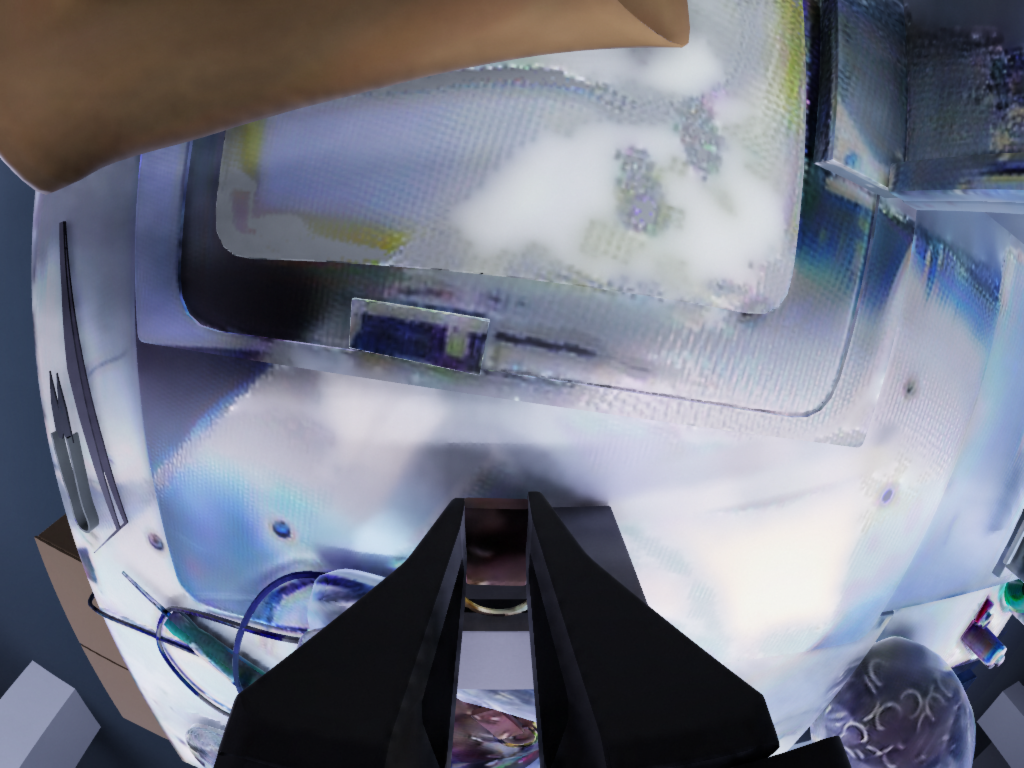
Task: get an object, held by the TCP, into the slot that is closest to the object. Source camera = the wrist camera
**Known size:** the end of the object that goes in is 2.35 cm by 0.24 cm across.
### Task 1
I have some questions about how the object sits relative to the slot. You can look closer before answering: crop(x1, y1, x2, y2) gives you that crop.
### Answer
crop(410, 410, 640, 640)
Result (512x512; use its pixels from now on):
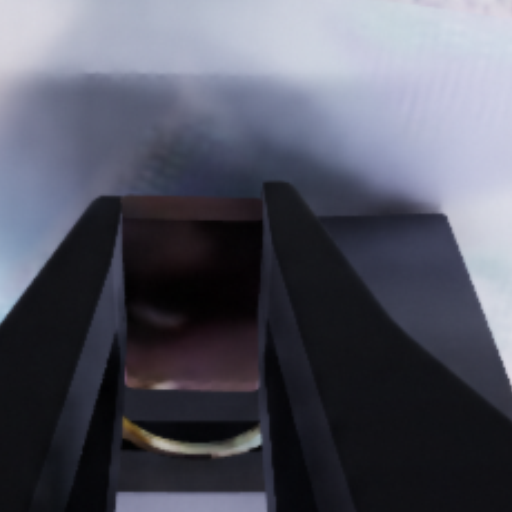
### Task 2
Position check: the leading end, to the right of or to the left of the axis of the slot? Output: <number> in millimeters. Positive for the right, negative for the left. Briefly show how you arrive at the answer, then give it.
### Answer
Leading end at [194, 456], slot at [193, 436]
Gap along the axis ≈ 0.3 mm
Pushed straight in, it lands at [194, 457]
Its miss has a component of 0.7 px to the right
Scale that way ≈ 7.4 px/mm
Offset = 0.7 / 7.4 = 0.1 mm
Final answer: 0.1
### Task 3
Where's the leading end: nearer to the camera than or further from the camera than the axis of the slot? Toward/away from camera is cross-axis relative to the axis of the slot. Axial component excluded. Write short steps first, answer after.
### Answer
Leading end at [194, 456], slot at [193, 436]
Gap along the axis ≈ 0.3 mm
Pushed straight in, it lands at [194, 457]
Its miss has a component of 21.7 px nearer to the camera
Scale that way ≈ 4.96 px/mm
Offset = 21.7 / 4.96 = 4.4 mm
Final answer: nearer
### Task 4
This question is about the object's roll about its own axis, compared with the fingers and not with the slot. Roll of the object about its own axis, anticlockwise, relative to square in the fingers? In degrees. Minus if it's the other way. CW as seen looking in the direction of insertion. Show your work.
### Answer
Across its leading end, its midline runs from [152, 454] to [235, 457]
Square in the fingers, that would run from [152, 455] to [235, 456]
So it's rolled about 2° clockwise
Final answer: -2
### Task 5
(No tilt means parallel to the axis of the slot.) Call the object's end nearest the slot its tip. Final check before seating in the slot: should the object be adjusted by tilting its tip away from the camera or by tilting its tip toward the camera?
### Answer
It should be adjusted by tilting its tip 12° toward the camera.
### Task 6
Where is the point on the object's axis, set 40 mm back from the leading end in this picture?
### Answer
[191, 252]
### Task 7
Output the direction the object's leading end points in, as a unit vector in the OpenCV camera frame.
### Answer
[-0.02, 0.88, 0.48]
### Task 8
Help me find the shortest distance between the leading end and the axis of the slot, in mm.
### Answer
4.4 mm
